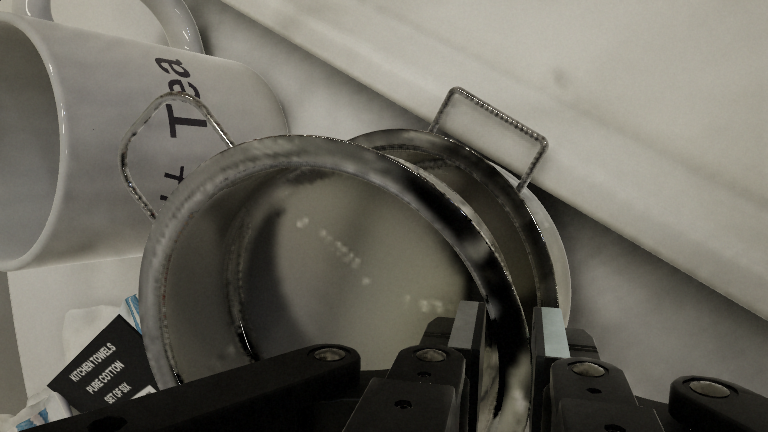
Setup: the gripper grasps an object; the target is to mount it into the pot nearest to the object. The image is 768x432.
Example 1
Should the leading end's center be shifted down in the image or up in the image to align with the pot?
down

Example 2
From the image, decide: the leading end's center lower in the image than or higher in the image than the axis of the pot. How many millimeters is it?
1.2 mm higher

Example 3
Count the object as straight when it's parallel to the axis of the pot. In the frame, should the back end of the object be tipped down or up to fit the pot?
up

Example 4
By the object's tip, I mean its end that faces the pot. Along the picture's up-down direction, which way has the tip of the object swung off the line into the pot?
Upward

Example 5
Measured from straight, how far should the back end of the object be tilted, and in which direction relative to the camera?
8°, away from the camera

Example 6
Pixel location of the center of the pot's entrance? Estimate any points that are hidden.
[391, 297]

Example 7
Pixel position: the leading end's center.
[362, 301]

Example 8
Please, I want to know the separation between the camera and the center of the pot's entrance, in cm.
18.5 cm

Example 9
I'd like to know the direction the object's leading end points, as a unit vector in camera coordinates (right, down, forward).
[0.35, -0.24, 0.91]

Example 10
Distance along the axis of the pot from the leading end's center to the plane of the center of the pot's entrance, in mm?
15.6 mm

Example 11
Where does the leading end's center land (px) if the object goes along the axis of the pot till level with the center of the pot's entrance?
[391, 293]
